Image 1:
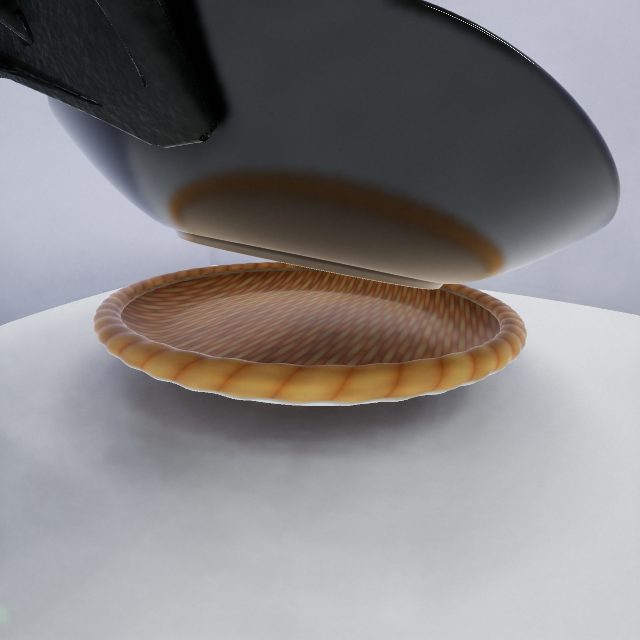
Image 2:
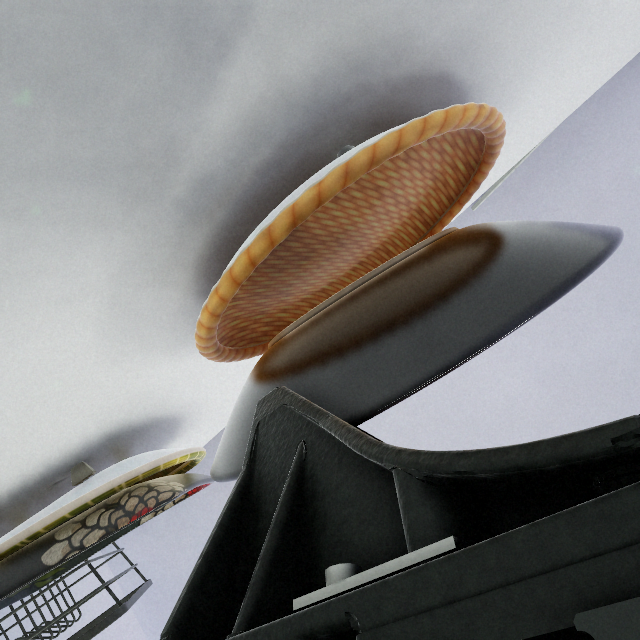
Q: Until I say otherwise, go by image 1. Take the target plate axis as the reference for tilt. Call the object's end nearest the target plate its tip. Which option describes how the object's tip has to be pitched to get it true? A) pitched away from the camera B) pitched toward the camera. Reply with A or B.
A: A

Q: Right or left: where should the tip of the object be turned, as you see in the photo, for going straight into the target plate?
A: right

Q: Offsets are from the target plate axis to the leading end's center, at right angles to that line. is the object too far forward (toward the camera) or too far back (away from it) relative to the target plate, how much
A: too far forward, 12.5 mm

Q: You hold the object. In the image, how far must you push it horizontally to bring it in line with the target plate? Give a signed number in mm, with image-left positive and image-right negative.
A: -1.9 mm

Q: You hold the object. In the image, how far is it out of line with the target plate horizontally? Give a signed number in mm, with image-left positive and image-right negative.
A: +1.9 mm
